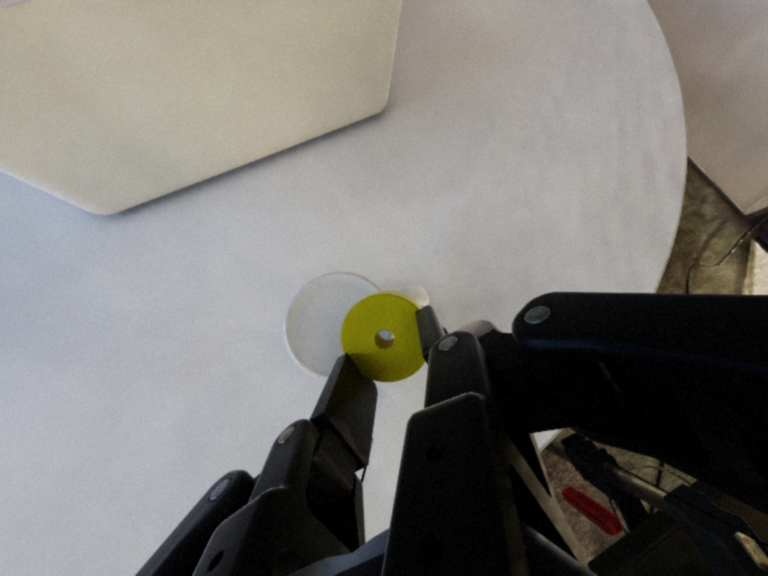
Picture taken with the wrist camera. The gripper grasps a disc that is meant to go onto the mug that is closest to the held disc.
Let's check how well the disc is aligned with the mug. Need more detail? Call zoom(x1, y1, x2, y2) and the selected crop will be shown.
zoom(250, 240, 520, 510)
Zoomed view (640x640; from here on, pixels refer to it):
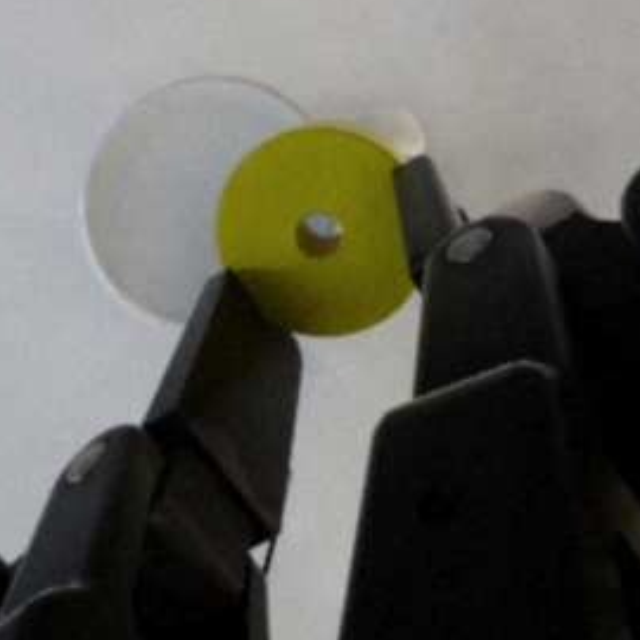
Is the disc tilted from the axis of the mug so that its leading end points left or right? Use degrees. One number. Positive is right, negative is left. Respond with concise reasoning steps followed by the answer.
Leading end at (326, 216)
10 mm back along its center line: (320, 234)
If it were straight, that would be at (329, 209)
The difference has a component of 9.0 px left
At about 5.95 px/mm, that's 9.0 / 5.95 = 1.5 mm
Its tail end leans asin(1.5 / 10) = 9° that way, so its leading end points right
Answer: 9
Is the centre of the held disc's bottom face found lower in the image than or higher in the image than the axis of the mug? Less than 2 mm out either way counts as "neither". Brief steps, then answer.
Leading end at (326, 216), mug at (211, 197)
Gap along the axis ≈ 37.9 mm
Pushed straight on, it lands at (318, 236)
Its miss has a component of 38.4 px toward the bottom of the picture
Scale that way ≈ 4.14 px/mm
Offset = 38.4 / 4.14 = 9.3 mm
Answer: Lower
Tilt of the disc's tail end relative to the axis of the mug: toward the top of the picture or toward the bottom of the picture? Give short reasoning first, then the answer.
Leading end at (326, 216)
10 mm back along its center line: (320, 234)
If it were straight, that would be at (329, 209)
The difference has a component of 24.3 px toward the bottom of the picture
At about 6.0 px/mm, that's 24.3 / 6.0 = 4.0 mm
Its tail end leans asin(4.0 / 10) = 24° that way, so its leading end points toward the top of the picture
Answer: Down
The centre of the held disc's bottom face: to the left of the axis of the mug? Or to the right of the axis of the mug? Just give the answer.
Right
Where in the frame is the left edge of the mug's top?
(102, 196)
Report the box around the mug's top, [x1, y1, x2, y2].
[102, 96, 317, 308]
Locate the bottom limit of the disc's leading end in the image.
(331, 310)
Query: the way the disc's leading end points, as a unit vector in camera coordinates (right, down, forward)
[0.12, -0.13, 0.98]
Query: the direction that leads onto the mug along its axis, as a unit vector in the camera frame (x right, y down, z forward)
[-0.04, 0.28, 0.96]
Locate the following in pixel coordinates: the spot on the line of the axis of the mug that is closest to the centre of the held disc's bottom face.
(186, 165)
